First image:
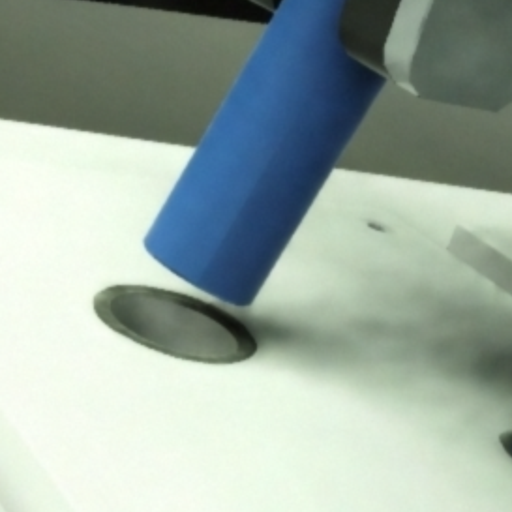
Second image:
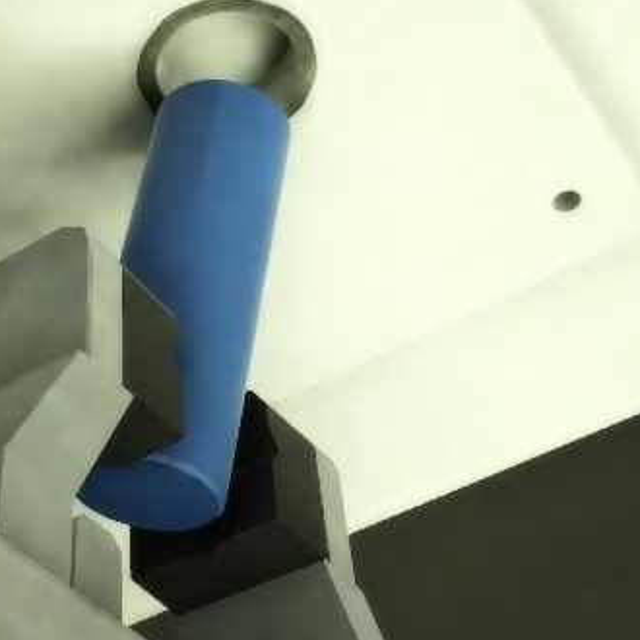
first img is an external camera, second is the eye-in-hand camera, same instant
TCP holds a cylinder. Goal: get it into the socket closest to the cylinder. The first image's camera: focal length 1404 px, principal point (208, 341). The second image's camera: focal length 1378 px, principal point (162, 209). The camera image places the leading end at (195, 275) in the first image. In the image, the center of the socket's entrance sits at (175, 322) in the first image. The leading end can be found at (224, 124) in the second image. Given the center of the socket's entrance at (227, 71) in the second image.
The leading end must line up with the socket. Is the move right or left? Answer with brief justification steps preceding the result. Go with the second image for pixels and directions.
Leading end at (224, 124), socket at (227, 71)
Gap along the axis ≈ 5.7 mm
Pushed straight in, it lands at (221, 94)
Its miss has a component of 7.7 px left
Scale that way ≈ 8.31 px/mm
Offset = 7.7 / 8.31 = 0.9 mm
Answer: Right
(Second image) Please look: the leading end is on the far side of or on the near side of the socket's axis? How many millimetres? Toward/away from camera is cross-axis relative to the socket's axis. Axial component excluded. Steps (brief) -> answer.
The second image: leading end at (224, 124), socket at (227, 71)
The first image: leading end at (195, 275), socket at (175, 322)
Let g be the gap along the axis, d the offset away from the second image's camera, and s the offset to the right in the second image
s ≈ -0.9 mm
In the second image it looks 6.1 mm out along the axis: 0.6 g + 0.8 d = 6.1
In the first image it looks 6.6 mm out along the axis: 0.93 g + 0.36 d - 0.03 s = 6.6
Solving: g = 5.8 mm, d = 3.3 mm
Answer: Far side, 3.3 mm
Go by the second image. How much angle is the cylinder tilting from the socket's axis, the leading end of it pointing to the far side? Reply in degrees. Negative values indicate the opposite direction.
-8
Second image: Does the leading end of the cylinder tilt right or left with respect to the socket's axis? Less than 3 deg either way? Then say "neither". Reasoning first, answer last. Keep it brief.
Leading end at (224, 124)
30 mm back along its center line: (180, 334)
If it were straight, that would be at (242, 308)
The difference has a component of 65.5 px left
At about 9.65 px/mm, that's 65.5 / 9.65 = 6.8 mm
Its rear end leans asin(6.8 / 30) = 13° that way, so its leading end points right
Answer: Right
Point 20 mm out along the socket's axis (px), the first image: (222, 176)
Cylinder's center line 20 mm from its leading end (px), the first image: (275, 137)
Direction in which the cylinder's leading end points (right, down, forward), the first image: [-0.50, 0.84, 0.20]
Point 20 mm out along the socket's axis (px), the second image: (238, 181)
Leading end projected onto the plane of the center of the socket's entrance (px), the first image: (182, 315)
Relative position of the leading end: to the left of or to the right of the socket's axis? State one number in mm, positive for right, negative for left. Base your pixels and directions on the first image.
+0.6
